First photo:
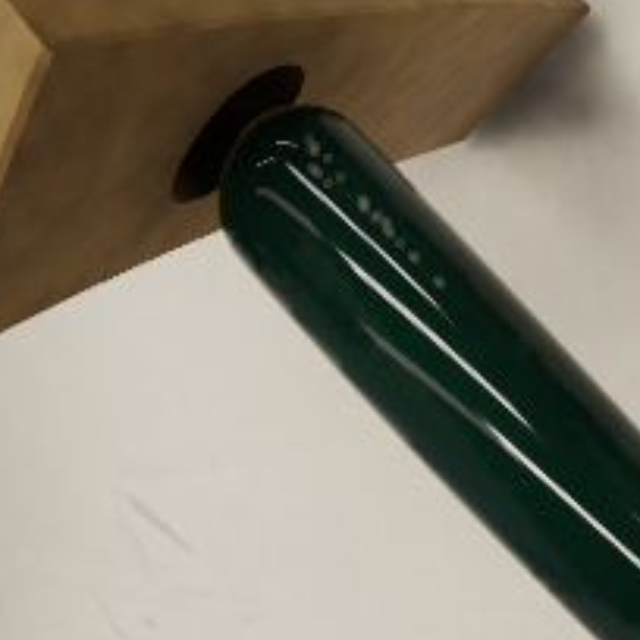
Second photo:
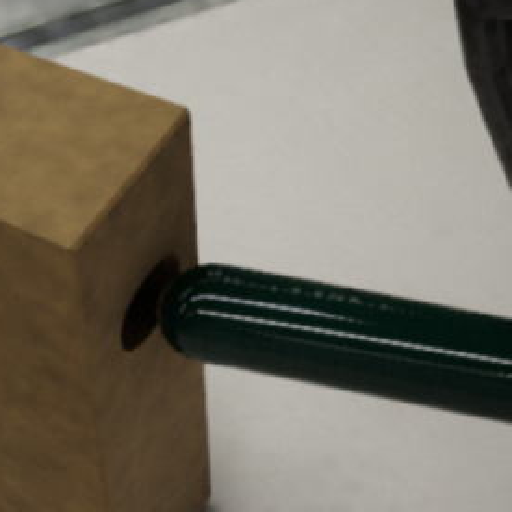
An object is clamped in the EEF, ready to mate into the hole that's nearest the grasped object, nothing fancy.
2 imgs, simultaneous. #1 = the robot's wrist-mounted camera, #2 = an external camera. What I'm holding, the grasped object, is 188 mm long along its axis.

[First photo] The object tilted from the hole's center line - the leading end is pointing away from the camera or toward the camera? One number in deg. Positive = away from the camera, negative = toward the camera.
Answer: 12.1
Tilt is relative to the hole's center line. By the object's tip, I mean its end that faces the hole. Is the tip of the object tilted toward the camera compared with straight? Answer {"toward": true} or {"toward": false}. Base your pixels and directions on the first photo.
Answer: {"toward": false}
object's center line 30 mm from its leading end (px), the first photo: [494, 407]
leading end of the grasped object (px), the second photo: [164, 303]
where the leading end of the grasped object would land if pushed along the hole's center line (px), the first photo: [239, 130]
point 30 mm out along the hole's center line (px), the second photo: [367, 396]
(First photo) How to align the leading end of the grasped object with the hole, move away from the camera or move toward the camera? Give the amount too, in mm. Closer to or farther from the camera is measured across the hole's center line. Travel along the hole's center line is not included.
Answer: away, 0.6 mm
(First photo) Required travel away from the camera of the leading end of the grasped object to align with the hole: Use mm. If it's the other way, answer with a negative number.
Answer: 0.6
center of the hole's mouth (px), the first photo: [237, 135]
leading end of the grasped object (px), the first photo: [251, 144]
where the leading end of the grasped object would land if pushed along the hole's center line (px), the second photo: [153, 298]
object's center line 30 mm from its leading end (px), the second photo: [393, 348]
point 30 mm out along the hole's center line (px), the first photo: [477, 401]
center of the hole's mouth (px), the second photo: [151, 302]
